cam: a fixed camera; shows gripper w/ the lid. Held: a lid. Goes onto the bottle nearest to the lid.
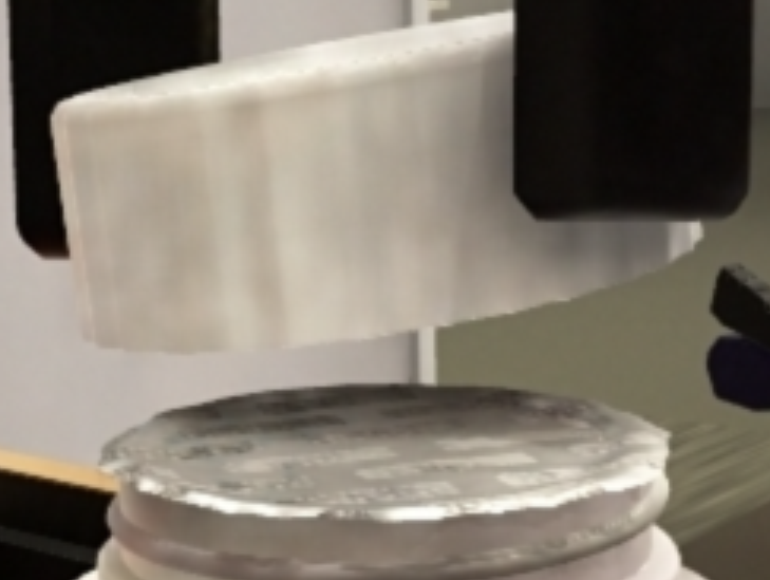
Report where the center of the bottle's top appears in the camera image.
(381, 435)
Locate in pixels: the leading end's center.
(381, 282)
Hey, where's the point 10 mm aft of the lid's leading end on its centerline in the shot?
(365, 163)
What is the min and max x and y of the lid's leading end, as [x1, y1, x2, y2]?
[81, 220, 700, 355]
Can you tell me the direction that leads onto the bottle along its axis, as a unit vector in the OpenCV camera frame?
[0.06, 0.95, 0.29]
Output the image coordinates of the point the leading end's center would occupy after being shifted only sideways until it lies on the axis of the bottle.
(380, 348)
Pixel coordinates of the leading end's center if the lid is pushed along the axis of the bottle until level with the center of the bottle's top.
(382, 357)
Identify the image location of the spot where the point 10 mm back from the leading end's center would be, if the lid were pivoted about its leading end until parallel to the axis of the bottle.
(380, 162)
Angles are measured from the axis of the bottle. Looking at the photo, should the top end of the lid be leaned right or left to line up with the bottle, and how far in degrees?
Right, 7.0°
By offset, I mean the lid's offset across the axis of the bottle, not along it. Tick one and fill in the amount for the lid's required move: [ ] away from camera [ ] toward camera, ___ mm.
Toward camera, 27 mm
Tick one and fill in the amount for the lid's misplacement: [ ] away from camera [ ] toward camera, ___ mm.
Away from camera, 27 mm
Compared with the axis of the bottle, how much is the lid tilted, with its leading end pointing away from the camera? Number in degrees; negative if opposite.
-1.0
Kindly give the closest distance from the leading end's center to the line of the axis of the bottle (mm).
27
